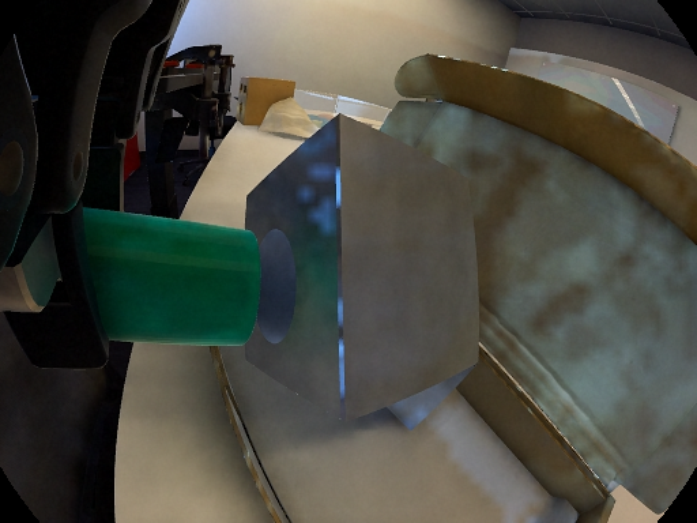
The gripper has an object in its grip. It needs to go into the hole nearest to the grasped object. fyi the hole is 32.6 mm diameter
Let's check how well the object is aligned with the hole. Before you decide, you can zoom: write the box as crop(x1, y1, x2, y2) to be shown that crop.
crop(0, 140, 370, 510)
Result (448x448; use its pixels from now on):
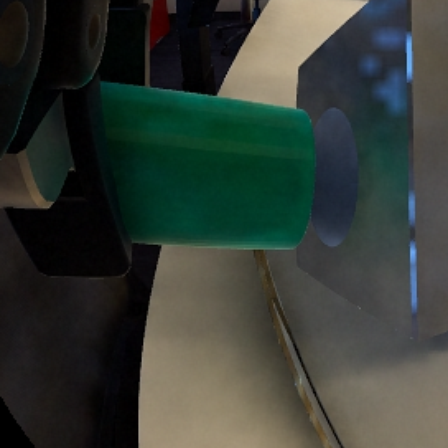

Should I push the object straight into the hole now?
No. Tilt the object's rear end 3.5° toward the bottom of the picture, pivoting on its leading end. Move the object 0.6 mm toward the top of the picture and 0.5 mm nearer to the camera. Then push it straight in.
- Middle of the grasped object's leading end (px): [293, 179]
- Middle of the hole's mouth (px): [327, 177]
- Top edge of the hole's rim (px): [328, 108]
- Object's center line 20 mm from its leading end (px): [207, 171]
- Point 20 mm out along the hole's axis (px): [243, 175]
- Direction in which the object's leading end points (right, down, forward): [0.80, 0.11, 0.59]
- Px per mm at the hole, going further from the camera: 1.6
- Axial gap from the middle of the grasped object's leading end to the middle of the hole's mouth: 8.1 mm
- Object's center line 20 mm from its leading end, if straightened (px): [206, 177]
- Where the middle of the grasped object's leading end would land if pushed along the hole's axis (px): [326, 180]
